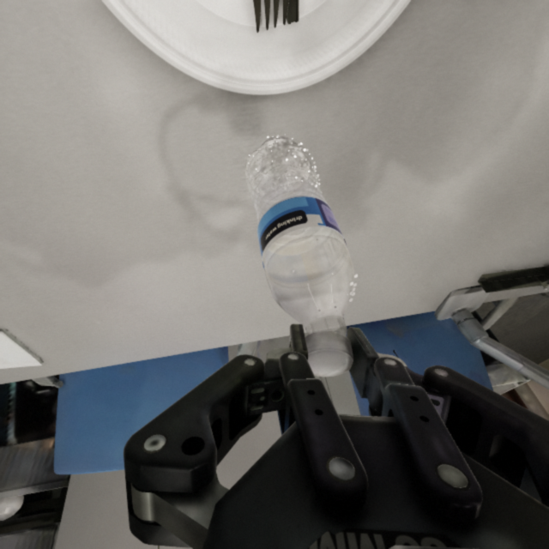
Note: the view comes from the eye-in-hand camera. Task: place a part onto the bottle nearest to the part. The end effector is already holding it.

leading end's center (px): (324, 345)
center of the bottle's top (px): (329, 338)
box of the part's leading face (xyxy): [298, 330, 350, 359]
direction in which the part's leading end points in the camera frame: [0.04, -0.68, 0.73]
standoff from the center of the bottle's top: 5.3 mm
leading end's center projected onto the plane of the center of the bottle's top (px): (322, 337)
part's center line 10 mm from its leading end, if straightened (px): (329, 362)

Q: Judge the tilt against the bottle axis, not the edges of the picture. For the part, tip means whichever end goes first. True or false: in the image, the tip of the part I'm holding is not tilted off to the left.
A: True

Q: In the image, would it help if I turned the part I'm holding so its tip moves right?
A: No

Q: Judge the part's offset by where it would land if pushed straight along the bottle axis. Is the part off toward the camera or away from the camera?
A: toward the camera

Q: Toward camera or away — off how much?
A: 5.1 mm toward the camera.

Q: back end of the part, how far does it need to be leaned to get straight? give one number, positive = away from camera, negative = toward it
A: +12.3°

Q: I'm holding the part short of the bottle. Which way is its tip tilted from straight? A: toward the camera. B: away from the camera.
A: B

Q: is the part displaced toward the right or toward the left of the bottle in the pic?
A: toward the left

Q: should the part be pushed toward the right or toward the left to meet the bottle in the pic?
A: toward the right
